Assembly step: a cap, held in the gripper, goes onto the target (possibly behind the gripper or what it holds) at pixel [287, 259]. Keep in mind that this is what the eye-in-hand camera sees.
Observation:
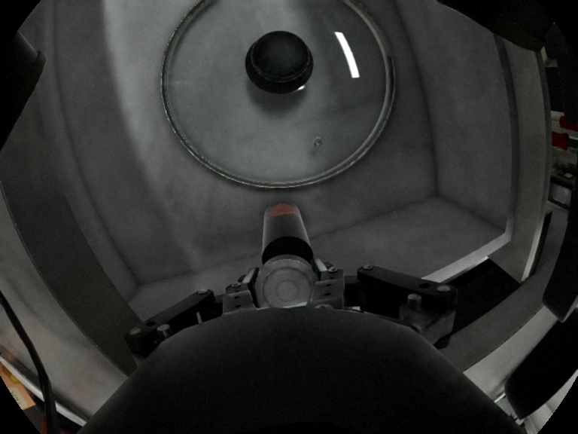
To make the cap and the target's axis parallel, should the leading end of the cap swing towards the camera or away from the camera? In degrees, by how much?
Towards, 19°
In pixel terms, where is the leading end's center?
x=286, y=283
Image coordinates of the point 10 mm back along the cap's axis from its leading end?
x=287, y=289
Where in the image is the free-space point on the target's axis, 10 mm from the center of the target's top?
x=288, y=266
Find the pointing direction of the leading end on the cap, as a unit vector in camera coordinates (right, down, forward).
[-0.02, -0.07, 1.00]
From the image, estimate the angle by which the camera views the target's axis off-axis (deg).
33°
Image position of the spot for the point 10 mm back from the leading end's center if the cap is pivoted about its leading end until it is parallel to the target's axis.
x=288, y=293
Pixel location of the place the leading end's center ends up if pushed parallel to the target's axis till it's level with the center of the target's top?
x=284, y=259
